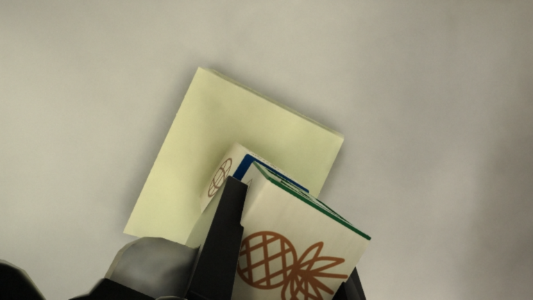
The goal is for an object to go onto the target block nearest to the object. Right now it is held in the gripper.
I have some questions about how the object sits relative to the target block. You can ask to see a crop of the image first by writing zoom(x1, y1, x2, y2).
zoom(150, 70, 380, 300)
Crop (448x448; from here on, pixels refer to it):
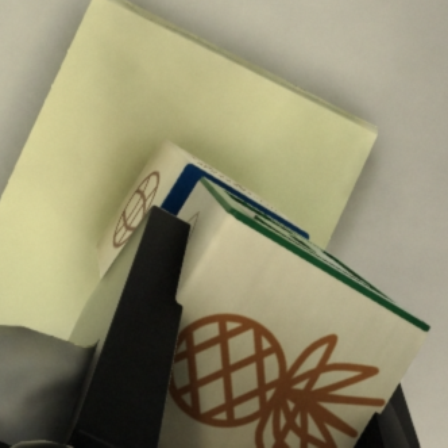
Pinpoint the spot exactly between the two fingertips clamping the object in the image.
x=237, y=315
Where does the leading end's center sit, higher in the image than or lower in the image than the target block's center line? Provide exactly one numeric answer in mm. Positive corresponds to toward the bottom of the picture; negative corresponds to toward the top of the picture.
0.5
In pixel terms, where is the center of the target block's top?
x=212, y=266
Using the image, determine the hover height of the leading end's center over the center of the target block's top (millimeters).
10.8 mm
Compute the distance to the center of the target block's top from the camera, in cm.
10.3 cm
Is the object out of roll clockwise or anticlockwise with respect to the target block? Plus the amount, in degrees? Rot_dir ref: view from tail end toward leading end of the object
0°
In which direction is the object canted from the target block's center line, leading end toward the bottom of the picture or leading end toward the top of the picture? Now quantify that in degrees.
down, 6°
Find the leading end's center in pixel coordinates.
x=228, y=293
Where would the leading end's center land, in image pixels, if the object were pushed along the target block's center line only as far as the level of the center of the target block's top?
x=212, y=269
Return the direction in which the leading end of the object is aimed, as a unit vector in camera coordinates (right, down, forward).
[-0.16, -0.09, 0.98]
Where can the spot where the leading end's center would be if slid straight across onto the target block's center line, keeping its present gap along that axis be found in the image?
x=228, y=290
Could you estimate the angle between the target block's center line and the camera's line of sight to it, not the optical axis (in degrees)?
27°
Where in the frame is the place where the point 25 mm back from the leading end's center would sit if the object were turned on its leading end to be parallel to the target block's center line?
x=284, y=378
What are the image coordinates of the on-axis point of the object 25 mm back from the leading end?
x=262, y=362
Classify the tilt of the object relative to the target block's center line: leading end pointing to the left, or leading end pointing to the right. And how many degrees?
right, 6°
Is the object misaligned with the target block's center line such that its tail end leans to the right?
no
